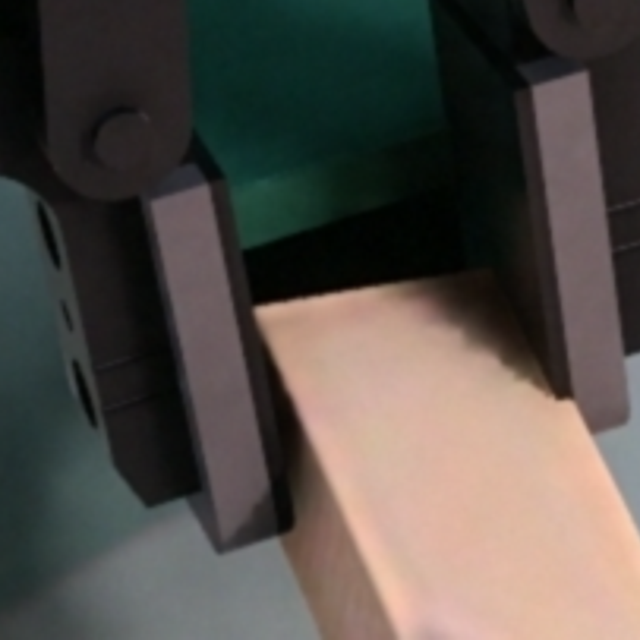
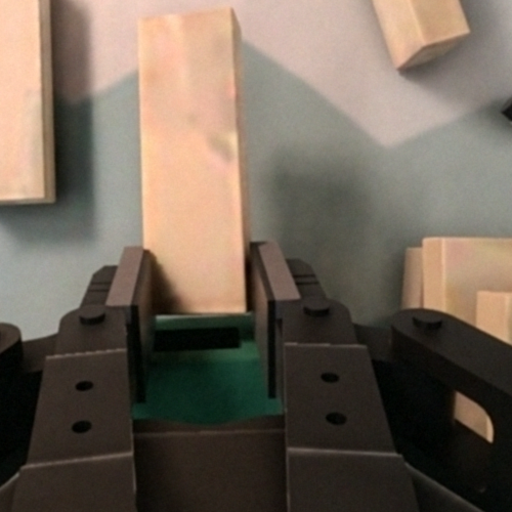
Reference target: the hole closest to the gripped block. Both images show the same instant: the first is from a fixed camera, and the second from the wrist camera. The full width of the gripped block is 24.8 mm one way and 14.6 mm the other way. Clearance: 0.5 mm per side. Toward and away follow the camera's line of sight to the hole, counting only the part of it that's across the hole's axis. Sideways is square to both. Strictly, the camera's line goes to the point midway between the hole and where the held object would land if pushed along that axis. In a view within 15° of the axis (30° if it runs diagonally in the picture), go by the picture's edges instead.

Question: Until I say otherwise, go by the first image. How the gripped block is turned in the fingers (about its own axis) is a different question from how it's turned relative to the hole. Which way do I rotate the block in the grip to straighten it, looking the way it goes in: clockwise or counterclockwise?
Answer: counterclockwise

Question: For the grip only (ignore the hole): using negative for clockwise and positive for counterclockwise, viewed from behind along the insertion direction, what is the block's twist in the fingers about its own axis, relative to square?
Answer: -12°

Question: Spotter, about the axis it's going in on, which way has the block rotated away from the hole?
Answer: Clockwise

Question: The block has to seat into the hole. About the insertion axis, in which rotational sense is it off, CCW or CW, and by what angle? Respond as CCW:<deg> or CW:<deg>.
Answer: CW:13

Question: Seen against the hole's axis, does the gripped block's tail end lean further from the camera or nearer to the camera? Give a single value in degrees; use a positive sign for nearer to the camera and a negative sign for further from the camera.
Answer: -14

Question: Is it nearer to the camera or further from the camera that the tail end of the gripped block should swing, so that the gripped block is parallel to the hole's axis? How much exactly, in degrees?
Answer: nearer, 14°
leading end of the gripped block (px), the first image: (363, 334)
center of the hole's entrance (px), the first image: (376, 277)
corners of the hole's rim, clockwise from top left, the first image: (230, 253), (500, 168), (516, 300), (252, 385)
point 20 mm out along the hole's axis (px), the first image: (455, 410)
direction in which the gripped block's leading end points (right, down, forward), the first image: [-0.36, -0.71, 0.61]
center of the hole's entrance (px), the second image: (188, 339)
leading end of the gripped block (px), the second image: (201, 313)
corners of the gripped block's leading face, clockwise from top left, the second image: (144, 316), (161, 312), (255, 310), (247, 314)
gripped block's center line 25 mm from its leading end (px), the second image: (197, 212)
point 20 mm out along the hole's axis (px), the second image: (184, 259)
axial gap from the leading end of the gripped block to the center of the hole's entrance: 6 mm
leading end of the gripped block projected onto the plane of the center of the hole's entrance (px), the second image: (202, 337)
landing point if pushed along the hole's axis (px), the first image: (339, 293)
